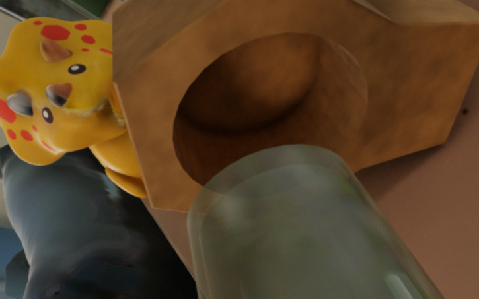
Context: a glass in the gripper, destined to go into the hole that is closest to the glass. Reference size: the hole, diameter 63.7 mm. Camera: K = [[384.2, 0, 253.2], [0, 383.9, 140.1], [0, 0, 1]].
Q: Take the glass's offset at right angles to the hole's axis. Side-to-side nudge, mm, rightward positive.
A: 11.8 mm
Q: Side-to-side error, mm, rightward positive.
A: -11.8 mm
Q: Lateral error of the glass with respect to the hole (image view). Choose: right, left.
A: Left
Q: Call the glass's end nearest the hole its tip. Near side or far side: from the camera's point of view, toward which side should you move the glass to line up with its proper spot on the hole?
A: Near side
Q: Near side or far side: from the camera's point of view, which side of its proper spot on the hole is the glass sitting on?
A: Far side
